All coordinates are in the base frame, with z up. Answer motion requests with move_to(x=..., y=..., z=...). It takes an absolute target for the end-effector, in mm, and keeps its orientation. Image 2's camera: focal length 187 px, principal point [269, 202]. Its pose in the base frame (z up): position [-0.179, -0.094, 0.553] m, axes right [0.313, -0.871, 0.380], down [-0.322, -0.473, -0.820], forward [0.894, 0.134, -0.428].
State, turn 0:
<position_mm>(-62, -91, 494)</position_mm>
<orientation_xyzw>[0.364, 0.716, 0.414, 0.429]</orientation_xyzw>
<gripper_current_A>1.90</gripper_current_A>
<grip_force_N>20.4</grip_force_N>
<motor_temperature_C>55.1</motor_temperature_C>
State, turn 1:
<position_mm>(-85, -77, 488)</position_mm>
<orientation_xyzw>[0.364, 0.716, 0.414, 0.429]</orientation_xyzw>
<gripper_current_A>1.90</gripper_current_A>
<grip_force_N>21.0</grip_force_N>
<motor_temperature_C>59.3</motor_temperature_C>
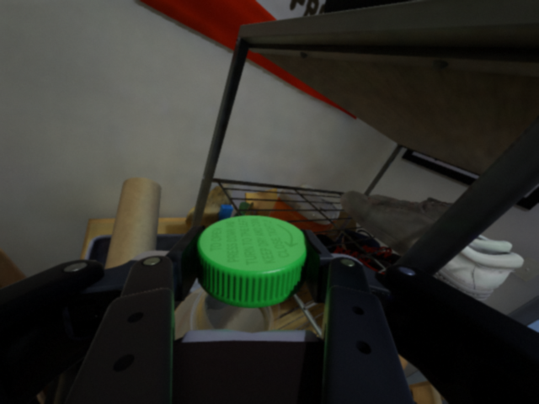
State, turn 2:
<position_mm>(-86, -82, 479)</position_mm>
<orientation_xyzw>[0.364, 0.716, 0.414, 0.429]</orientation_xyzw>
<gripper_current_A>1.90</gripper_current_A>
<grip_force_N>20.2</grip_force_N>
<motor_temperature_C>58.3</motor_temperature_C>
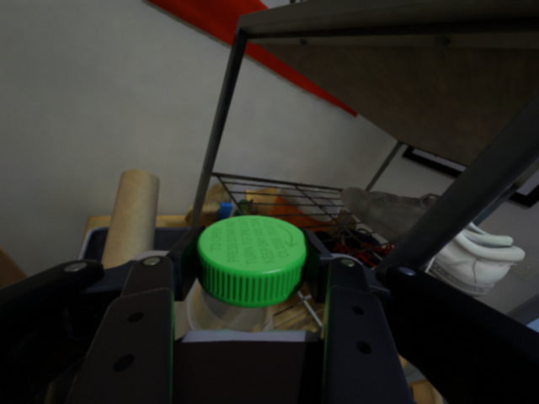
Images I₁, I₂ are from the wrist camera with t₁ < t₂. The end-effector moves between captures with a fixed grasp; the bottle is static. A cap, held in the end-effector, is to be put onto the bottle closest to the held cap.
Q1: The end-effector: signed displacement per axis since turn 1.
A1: (-1, -5, -9)
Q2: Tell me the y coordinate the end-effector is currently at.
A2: -82 mm
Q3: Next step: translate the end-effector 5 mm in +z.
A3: move_to(x=-86, y=-82, z=484)
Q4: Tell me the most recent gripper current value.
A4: 1.90 A
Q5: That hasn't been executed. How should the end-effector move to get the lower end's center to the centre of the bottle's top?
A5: move_to(x=-86, y=-82, z=459)
